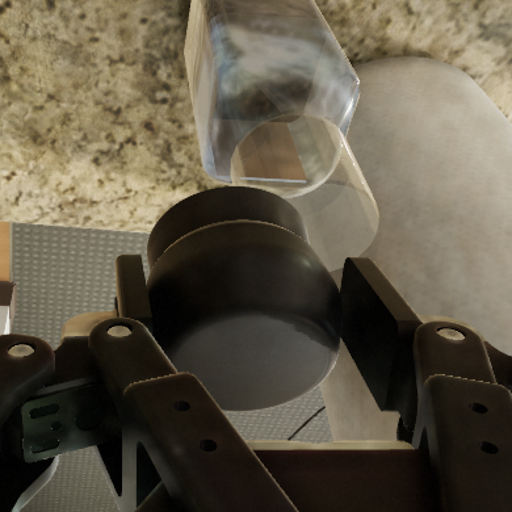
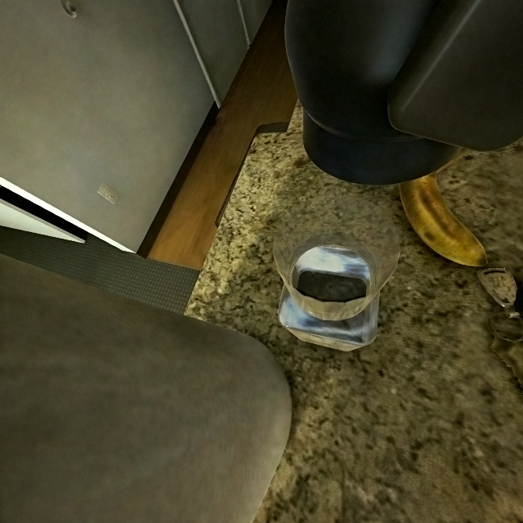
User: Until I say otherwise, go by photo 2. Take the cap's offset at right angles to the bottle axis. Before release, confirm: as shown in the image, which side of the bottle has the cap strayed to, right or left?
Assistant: Right
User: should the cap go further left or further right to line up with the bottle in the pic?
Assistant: further left
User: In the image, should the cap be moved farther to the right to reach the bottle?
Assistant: No
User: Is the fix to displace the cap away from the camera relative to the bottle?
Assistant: No
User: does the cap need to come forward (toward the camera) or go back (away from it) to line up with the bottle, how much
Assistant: forward, 33 mm
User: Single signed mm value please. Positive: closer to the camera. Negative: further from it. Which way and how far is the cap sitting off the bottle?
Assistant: -33
